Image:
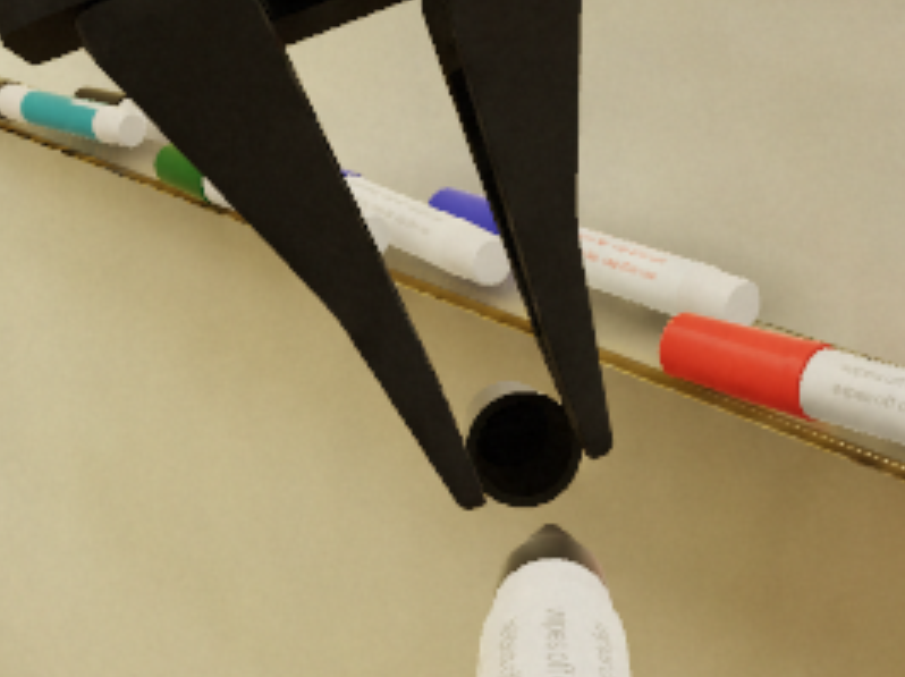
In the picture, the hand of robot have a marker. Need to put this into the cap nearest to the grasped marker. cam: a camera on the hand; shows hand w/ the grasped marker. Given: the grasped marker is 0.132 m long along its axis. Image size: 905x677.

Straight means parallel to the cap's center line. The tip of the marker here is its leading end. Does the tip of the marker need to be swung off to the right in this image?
No.

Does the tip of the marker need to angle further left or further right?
Further left

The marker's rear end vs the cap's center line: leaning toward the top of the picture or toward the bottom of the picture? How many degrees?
11° down

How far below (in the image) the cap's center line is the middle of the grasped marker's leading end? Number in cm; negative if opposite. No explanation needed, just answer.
+0.69

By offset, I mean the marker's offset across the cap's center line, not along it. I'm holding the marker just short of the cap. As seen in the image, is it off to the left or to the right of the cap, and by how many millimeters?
To the right, 0.9 mm

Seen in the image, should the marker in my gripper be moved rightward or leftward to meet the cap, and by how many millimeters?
Leftward, 0.9 mm
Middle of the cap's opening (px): (523, 449)
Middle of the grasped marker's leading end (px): (550, 532)
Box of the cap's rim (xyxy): [476, 402, 570, 496]
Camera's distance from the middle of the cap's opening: 23.9 cm
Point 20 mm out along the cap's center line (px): (534, 465)
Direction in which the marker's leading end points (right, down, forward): [0.00, -0.26, 0.97]
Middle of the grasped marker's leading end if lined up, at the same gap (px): (543, 479)
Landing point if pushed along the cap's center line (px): (529, 495)
